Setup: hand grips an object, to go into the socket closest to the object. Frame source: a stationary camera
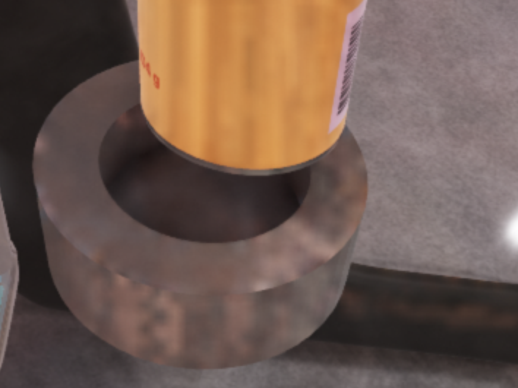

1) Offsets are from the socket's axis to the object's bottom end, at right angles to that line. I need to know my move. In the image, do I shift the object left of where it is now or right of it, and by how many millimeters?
Left of it, 11 mm
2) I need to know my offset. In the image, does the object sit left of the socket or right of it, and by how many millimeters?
Right of it, 11 mm
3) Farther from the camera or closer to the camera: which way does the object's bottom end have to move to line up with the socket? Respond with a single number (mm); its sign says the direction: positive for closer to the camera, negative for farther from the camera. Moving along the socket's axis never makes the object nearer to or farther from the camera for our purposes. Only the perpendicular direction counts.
+10
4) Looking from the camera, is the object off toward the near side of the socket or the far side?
Far side
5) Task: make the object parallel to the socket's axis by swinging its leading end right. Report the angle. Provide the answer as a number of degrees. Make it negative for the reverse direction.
-1
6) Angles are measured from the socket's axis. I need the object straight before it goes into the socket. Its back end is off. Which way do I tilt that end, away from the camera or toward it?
Toward the camera.
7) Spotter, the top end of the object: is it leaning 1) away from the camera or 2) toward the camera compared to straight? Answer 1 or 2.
1
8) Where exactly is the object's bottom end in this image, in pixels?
[245, 108]
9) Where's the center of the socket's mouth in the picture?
[207, 162]
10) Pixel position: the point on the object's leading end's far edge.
[248, 50]
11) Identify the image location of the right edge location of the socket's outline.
[310, 173]
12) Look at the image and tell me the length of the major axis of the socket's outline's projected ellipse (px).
213 px
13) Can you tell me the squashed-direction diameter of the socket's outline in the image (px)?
150 px
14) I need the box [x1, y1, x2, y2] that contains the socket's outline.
[98, 91, 310, 242]
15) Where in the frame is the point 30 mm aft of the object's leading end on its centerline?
[250, 29]
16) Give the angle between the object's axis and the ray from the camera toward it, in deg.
53°
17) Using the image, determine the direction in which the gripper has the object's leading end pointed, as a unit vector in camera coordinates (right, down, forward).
[-0.19, 0.62, 0.76]
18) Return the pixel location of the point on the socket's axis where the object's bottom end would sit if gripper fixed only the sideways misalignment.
[209, 124]
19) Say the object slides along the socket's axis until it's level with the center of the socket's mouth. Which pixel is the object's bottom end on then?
[241, 146]
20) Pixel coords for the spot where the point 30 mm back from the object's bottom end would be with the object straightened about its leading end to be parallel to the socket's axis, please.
[251, 34]
